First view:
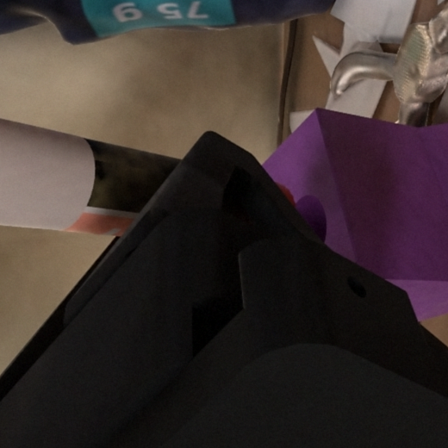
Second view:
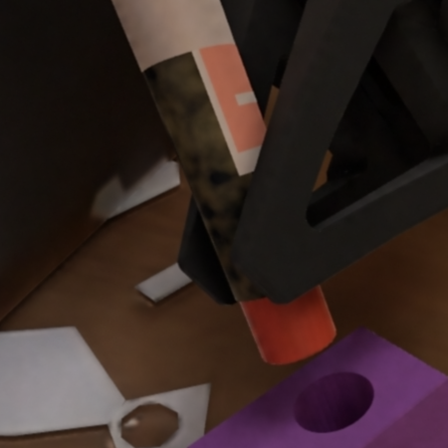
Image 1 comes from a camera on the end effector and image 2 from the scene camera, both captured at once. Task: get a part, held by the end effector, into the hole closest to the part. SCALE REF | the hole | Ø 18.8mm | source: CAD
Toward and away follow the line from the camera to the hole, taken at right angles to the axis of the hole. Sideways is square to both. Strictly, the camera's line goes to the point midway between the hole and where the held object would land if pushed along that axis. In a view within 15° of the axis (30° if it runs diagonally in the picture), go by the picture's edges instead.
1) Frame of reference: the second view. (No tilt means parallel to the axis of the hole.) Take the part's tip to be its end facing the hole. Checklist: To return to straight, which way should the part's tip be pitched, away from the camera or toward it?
The tip should be pitched 17.7° away from the camera.
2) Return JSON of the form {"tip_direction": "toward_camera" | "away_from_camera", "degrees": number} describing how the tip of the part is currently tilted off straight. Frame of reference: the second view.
{"tip_direction": "toward_camera", "degrees": 17.7}
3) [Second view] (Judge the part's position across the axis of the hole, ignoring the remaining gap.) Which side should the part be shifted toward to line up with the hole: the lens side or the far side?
the lens side
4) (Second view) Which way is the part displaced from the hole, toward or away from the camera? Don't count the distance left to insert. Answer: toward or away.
away
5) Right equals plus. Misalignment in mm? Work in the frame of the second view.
-2.4 mm
